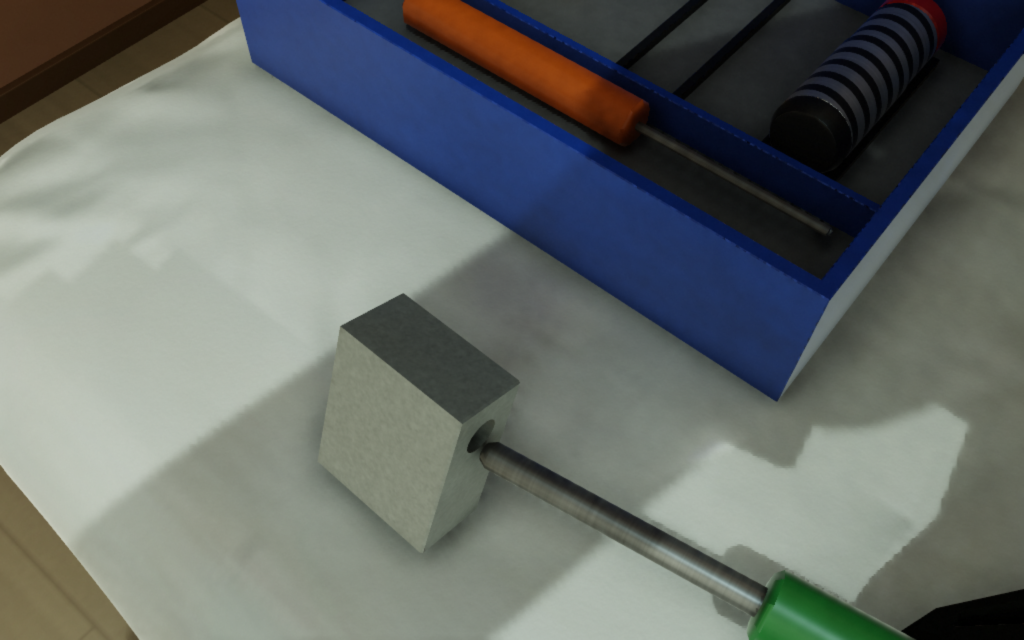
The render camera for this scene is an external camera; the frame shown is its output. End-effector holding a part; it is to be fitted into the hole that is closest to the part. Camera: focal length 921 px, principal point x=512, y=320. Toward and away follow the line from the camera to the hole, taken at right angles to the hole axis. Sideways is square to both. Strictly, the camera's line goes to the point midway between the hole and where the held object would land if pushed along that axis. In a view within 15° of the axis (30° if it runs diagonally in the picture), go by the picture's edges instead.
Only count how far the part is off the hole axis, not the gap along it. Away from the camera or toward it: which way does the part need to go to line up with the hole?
toward

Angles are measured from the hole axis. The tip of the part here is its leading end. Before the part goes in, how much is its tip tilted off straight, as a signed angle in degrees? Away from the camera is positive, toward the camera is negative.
-5°

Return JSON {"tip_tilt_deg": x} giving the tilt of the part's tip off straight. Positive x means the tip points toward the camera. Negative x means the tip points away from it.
{"tip_tilt_deg": 5}

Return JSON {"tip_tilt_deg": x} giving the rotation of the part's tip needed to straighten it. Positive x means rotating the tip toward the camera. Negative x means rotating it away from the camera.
{"tip_tilt_deg": -5}

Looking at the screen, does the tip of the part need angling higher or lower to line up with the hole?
Higher

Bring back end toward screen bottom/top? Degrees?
Toward screen bottom, 10°

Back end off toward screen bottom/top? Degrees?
Toward screen top, 10°

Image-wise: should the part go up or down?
Up
